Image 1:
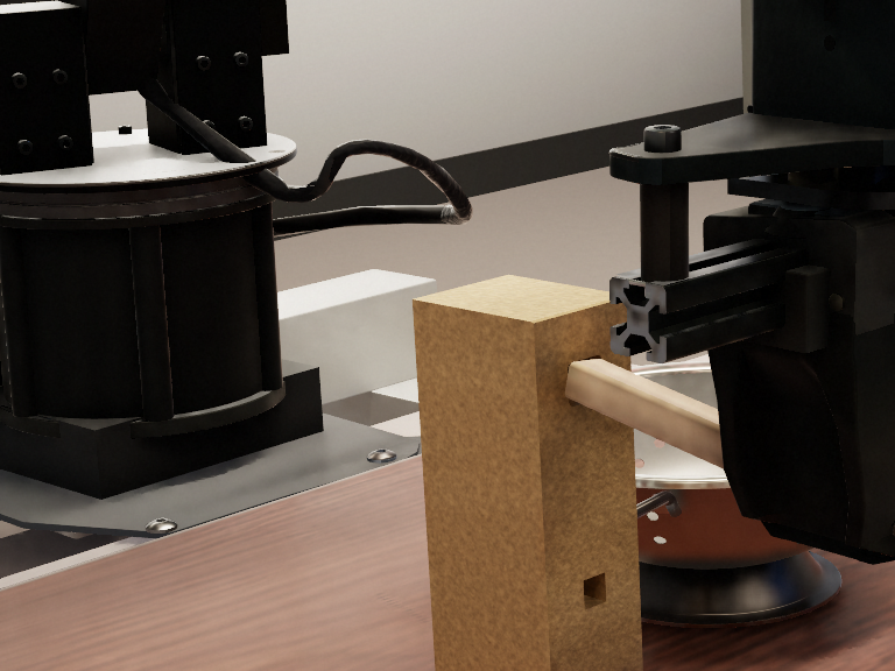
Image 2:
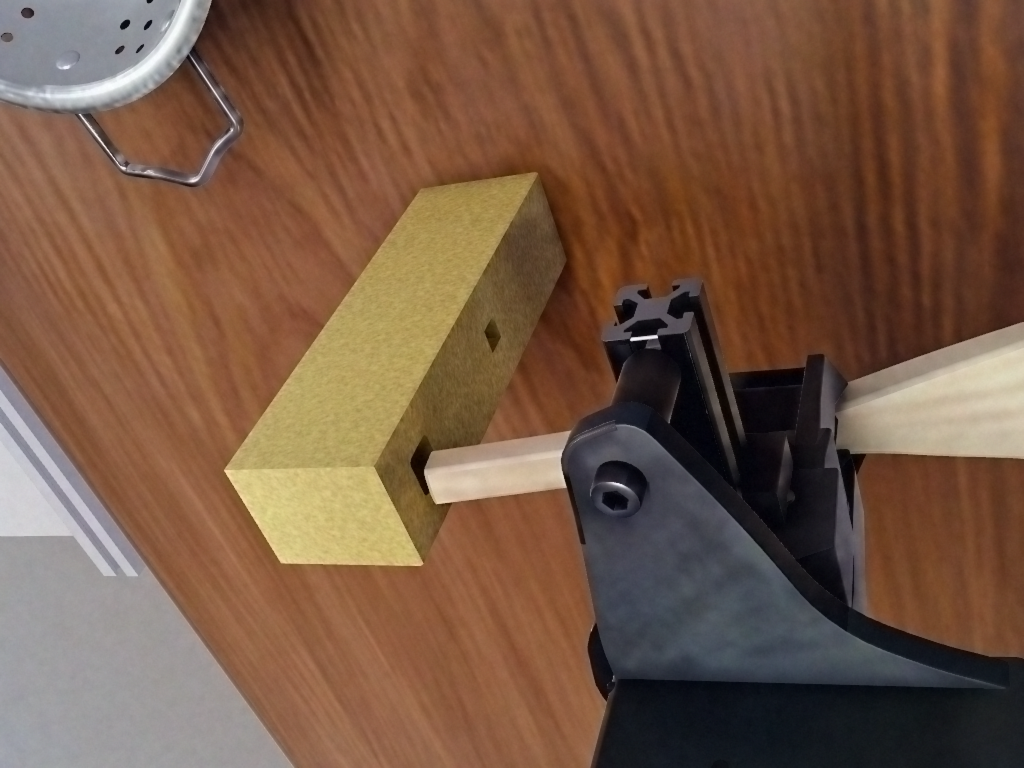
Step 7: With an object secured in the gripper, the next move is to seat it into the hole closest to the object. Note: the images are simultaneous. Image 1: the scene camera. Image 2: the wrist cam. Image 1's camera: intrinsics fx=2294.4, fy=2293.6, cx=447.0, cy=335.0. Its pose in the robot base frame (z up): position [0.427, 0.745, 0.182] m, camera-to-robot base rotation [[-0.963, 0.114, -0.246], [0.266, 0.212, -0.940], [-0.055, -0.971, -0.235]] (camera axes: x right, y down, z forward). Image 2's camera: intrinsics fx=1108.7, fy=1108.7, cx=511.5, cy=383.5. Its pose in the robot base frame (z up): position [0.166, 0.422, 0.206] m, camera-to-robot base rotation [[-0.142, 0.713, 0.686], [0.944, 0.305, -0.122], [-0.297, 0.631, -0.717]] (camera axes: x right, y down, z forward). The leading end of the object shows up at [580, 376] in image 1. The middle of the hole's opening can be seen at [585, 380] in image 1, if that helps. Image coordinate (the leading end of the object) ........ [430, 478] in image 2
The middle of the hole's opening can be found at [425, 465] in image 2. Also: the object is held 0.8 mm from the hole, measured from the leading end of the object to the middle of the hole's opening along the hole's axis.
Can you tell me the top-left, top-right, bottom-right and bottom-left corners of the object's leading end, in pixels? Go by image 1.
[568, 360], [599, 356], [593, 393], [562, 397]
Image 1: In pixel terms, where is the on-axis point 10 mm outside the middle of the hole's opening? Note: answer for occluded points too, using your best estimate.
[628, 389]
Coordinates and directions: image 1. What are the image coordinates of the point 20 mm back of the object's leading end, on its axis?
[667, 414]
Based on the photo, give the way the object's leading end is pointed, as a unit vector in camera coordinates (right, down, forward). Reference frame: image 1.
[-0.67, -0.29, 0.69]
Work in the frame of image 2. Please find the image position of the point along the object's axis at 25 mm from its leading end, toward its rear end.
[569, 460]
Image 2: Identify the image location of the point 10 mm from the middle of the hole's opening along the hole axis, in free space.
[477, 463]
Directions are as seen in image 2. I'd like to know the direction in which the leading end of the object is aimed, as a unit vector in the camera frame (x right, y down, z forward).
[-0.94, 0.14, 0.30]
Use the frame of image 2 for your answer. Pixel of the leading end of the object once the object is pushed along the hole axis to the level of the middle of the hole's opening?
[426, 478]
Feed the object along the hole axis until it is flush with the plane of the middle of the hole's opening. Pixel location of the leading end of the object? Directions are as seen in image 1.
[577, 376]
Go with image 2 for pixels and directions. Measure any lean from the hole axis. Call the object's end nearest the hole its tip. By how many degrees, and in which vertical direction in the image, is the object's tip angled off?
6° down
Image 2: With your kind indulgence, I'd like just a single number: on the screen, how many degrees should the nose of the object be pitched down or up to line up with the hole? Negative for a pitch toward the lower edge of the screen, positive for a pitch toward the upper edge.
+6°
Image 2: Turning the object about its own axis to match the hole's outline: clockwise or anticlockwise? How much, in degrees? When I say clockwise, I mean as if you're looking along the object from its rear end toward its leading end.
7° anticlockwise
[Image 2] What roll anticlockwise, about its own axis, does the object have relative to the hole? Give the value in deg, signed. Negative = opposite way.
-7
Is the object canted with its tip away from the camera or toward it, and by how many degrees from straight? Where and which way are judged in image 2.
Tip toward the camera, 7°
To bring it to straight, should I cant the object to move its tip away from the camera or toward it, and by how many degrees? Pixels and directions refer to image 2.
Tip away from the camera, 7°
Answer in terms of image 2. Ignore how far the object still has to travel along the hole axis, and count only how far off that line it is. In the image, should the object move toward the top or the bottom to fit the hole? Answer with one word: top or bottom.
top
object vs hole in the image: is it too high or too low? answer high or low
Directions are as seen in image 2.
low
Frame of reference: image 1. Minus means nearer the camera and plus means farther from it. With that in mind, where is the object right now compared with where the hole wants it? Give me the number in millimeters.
-2.2 mm
